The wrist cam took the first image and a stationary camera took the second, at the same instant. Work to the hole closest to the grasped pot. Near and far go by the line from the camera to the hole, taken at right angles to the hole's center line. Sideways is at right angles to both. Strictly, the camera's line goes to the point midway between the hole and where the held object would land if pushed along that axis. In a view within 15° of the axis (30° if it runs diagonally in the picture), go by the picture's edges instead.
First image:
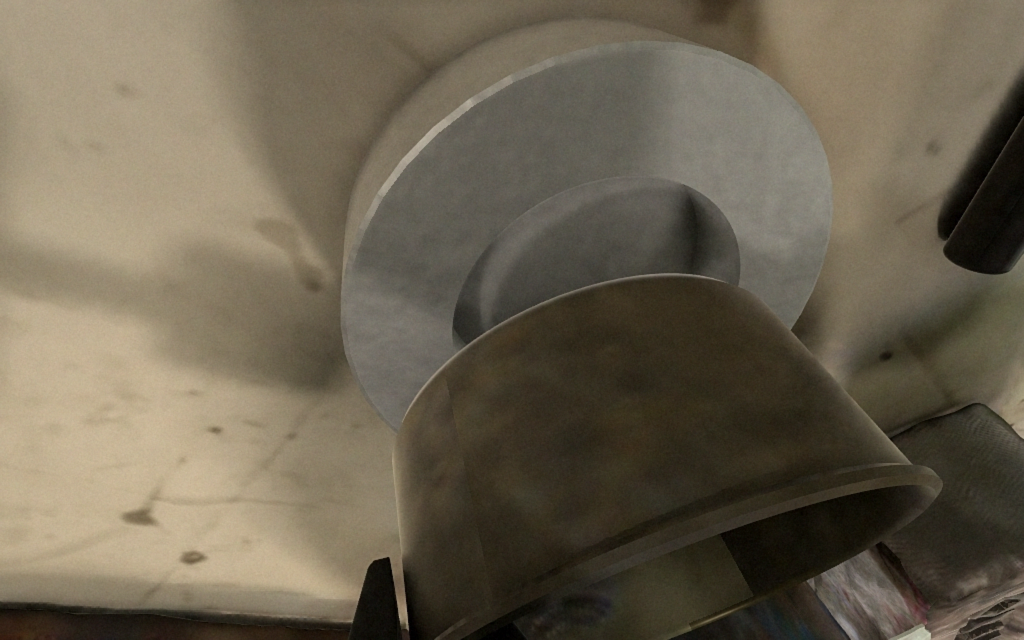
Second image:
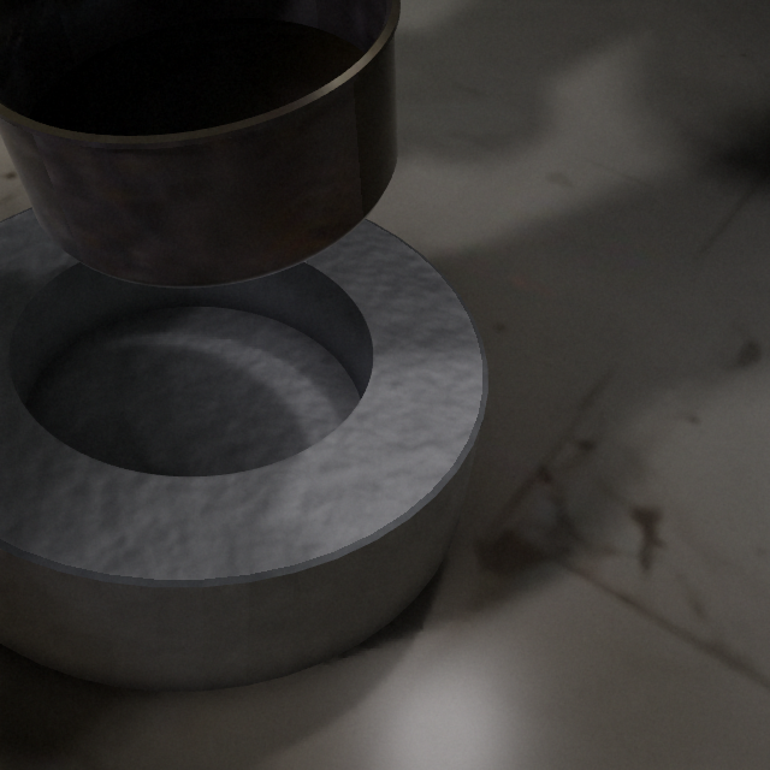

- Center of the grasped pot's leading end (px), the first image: (585, 409)
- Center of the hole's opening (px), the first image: (600, 320)
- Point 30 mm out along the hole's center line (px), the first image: (647, 398)
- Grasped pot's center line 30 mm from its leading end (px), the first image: (648, 555)
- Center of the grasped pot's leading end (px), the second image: (218, 171)
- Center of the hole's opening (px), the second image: (195, 342)
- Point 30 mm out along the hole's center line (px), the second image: (194, 236)
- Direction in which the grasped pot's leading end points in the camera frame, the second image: [0.07, 0.67, 0.74]
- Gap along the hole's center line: 34.9 mm
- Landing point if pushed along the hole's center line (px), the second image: (218, 294)
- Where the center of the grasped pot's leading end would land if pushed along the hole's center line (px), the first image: (540, 311)

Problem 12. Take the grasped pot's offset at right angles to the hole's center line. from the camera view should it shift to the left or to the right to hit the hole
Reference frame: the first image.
to the right

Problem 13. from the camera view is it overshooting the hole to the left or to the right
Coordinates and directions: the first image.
to the left

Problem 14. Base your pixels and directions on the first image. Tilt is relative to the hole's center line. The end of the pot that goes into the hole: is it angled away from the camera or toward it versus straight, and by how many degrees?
Toward the camera, 11°

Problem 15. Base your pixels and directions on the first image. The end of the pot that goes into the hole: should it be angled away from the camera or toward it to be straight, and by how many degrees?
Away from the camera, 11°

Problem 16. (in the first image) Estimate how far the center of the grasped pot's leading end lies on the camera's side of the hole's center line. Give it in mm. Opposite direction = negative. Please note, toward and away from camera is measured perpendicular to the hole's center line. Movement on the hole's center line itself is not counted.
+12.8

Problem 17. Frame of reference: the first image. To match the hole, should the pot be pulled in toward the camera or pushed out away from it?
Pushed out
